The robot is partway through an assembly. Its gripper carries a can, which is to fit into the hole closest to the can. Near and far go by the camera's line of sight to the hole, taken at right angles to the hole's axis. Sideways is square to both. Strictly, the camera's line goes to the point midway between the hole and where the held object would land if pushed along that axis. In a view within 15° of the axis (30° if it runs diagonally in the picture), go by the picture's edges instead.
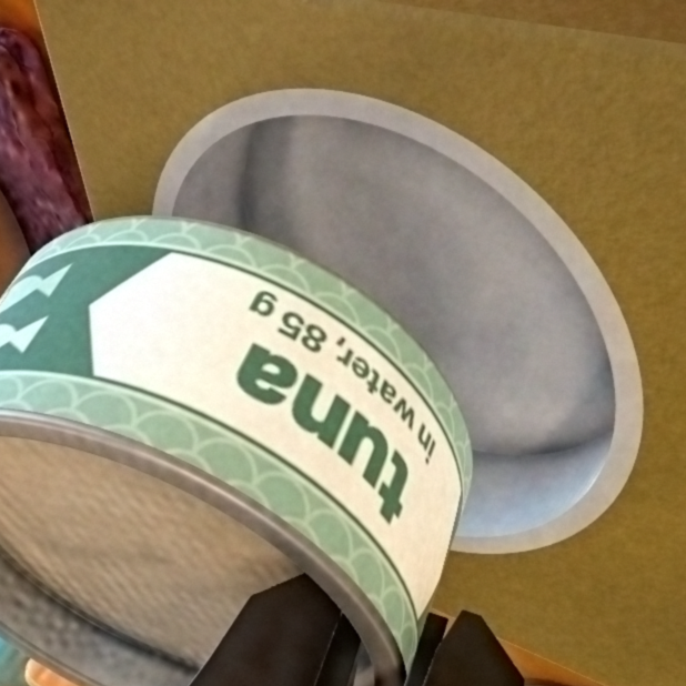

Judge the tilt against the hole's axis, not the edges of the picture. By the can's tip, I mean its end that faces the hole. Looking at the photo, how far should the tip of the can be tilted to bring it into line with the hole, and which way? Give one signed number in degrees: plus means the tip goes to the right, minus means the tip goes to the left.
13°
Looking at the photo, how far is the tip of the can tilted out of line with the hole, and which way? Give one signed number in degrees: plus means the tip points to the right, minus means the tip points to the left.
-13°
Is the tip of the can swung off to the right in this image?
No.
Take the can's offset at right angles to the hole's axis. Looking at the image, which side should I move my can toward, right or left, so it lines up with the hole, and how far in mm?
Right, 8.1 mm
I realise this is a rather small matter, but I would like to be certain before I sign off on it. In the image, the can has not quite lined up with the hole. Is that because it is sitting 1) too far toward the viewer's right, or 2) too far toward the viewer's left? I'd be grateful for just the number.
2
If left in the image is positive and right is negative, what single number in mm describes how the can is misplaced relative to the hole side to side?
+8.1 mm
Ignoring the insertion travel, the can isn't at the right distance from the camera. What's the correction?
Bring it closer to the camera.
